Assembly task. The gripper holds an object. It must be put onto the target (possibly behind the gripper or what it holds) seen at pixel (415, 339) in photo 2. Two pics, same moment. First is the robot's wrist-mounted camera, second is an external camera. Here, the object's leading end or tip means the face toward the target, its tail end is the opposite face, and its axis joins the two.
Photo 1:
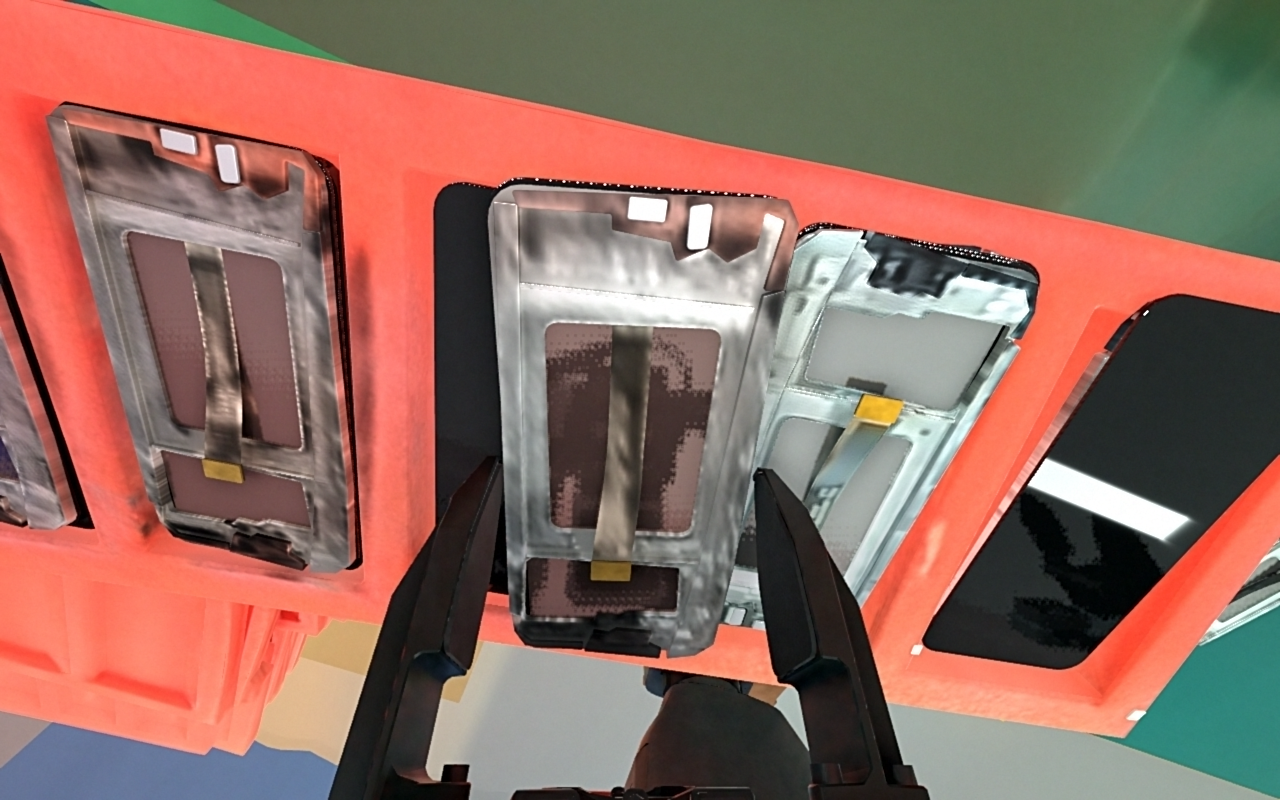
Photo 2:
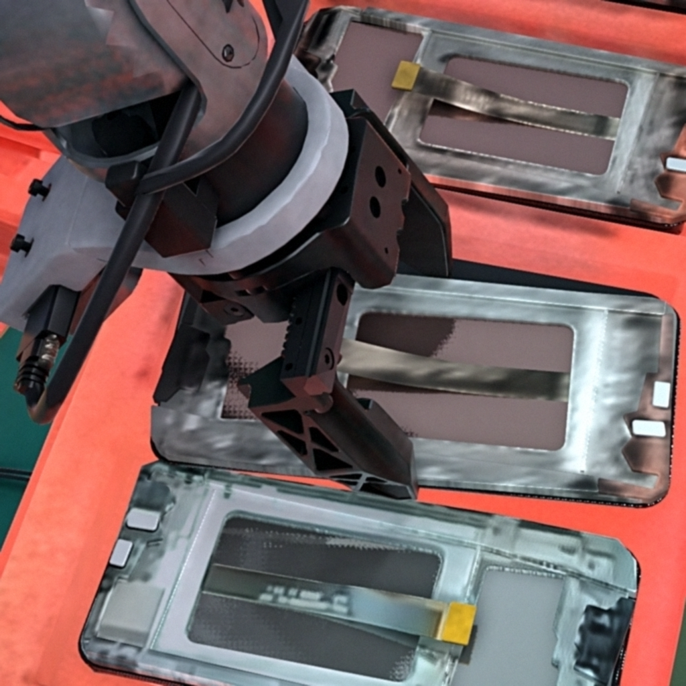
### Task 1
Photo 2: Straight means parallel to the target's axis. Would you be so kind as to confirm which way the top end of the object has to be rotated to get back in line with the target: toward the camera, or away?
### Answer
Away
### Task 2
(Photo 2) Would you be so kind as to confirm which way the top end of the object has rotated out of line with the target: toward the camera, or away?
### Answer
Toward
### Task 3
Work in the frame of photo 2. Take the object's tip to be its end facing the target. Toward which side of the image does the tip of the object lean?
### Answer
Right
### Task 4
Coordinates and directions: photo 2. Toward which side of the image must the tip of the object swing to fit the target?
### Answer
Left
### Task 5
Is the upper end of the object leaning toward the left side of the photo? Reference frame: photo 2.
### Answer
Yes
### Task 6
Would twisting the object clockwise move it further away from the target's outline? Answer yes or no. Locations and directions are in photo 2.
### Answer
No
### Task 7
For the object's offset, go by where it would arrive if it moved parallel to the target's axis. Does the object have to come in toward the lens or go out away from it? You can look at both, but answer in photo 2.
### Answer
out
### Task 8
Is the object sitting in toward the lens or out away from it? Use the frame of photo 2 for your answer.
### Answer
in
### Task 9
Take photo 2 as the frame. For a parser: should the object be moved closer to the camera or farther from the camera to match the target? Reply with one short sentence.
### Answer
It should be moved farther from the camera.
